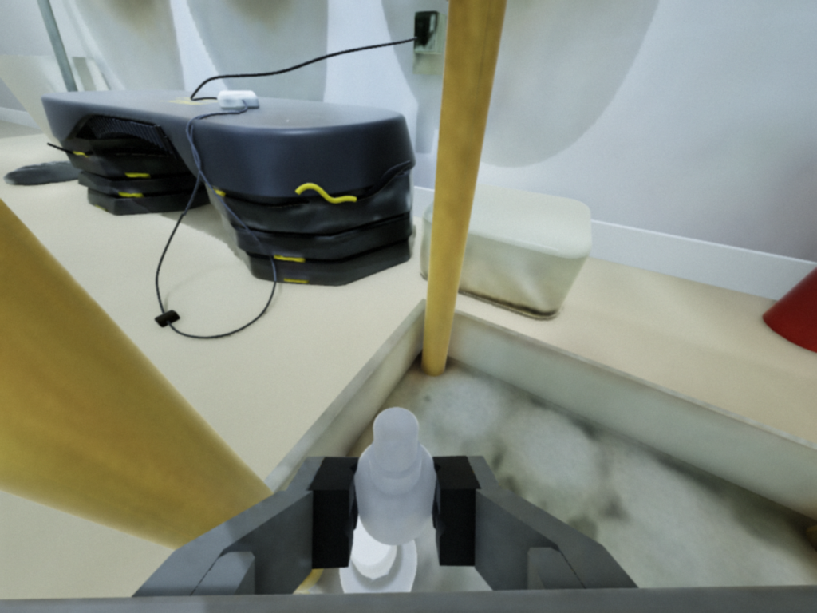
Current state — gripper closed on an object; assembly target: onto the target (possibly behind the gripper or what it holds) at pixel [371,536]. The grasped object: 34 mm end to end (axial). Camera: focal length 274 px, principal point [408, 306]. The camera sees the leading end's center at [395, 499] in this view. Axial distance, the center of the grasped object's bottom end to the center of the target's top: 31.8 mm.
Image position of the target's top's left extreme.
[348, 536]
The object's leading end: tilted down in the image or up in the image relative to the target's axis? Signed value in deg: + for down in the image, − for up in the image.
11.2
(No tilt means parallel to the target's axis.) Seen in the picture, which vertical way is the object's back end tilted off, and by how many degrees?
Up, 11.2°
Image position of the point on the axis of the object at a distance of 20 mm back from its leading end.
[395, 458]
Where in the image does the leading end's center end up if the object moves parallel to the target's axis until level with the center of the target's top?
[396, 524]
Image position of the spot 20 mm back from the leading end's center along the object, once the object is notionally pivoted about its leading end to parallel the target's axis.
[394, 475]
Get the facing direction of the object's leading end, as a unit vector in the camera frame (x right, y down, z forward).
[-0.03, 0.87, 0.50]
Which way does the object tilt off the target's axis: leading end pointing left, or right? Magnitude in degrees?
0.5° left
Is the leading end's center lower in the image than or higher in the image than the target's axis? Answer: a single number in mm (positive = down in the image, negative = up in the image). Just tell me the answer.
-3
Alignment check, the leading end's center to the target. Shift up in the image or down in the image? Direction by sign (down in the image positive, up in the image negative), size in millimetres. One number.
3
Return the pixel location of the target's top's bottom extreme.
[368, 567]
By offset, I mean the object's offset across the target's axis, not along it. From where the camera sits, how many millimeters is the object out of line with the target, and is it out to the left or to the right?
9 mm, to the right
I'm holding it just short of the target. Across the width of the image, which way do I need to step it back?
To the left.
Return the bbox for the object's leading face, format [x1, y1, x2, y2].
[358, 462, 432, 545]
